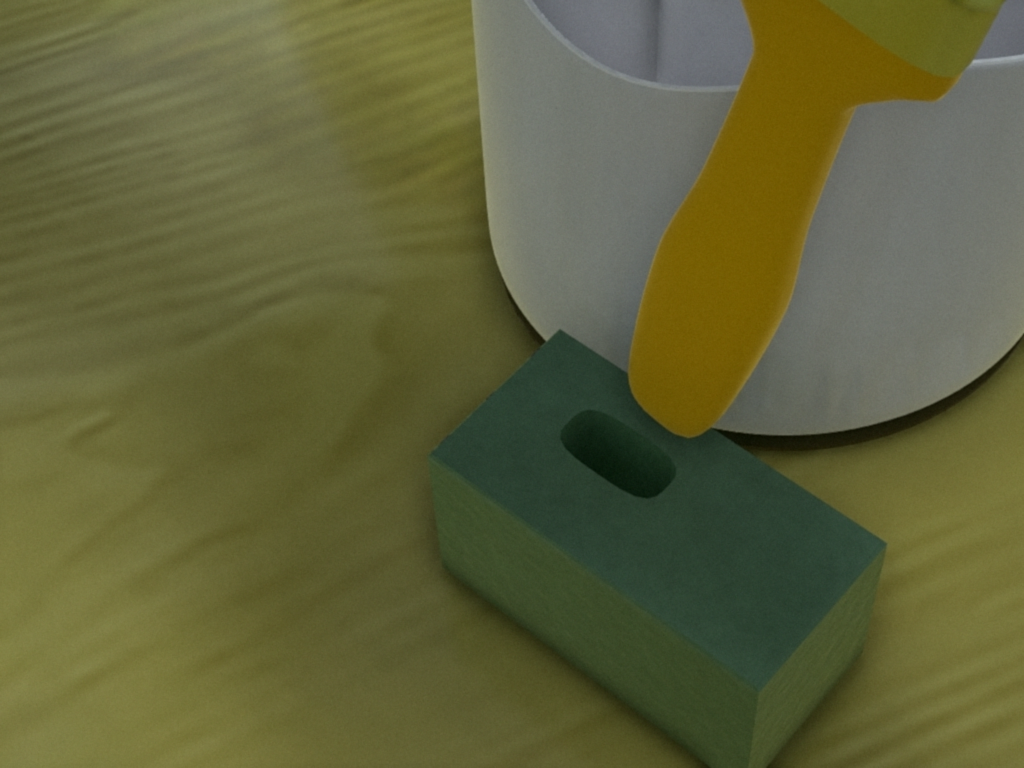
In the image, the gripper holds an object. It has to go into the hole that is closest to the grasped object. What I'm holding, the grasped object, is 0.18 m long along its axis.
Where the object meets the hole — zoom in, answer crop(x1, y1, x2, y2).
crop(360, 0, 980, 620)
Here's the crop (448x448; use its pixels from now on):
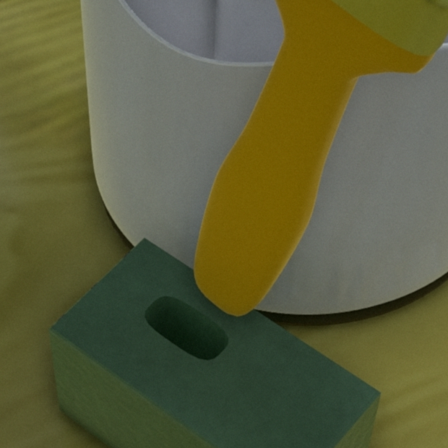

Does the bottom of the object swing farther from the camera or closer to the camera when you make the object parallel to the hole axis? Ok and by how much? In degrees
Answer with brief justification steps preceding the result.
Bottom at (220, 299)
50 mm back along its center line: (265, 190)
If it were straight, that would be at (226, 164)
The difference has a component of 21.7 px closer to the camera
At about 3.62 px/mm, that's 21.7 / 3.62 = 6.0 mm
Its upper end leans asin(6.0 / 50) = 7° that way, so its bottom points farther from the camera
=> closer, 7°

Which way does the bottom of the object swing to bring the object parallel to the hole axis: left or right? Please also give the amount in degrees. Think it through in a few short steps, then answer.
Bottom at (220, 299)
50 mm back along its center line: (265, 190)
If it were straight, that would be at (226, 164)
The difference has a component of 39.8 px right
At about 4.73 px/mm, that's 39.8 / 4.73 = 8.4 mm
Its upper end leans asin(8.4 / 50) = 10° that way, so its bottom points left
=> right, 10°

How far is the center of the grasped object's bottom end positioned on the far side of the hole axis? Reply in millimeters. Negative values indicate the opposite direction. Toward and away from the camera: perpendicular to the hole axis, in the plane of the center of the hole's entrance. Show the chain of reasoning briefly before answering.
Bottom at (220, 299), hole at (186, 327)
Gap along the axis ≈ 7.3 mm
Pushed straight in, it lands at (219, 316)
Its miss has a component of 12.5 px farther from the camera
Scale that way ≈ 3.36 px/mm
Offset = 12.5 / 3.36 = 3.7 mm
=> 3.7

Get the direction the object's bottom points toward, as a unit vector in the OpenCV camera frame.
[-0.12, 0.47, 0.87]

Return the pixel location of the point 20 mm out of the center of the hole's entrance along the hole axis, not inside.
(186, 279)

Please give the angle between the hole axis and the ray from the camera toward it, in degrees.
34°

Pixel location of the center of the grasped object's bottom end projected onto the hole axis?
(186, 310)
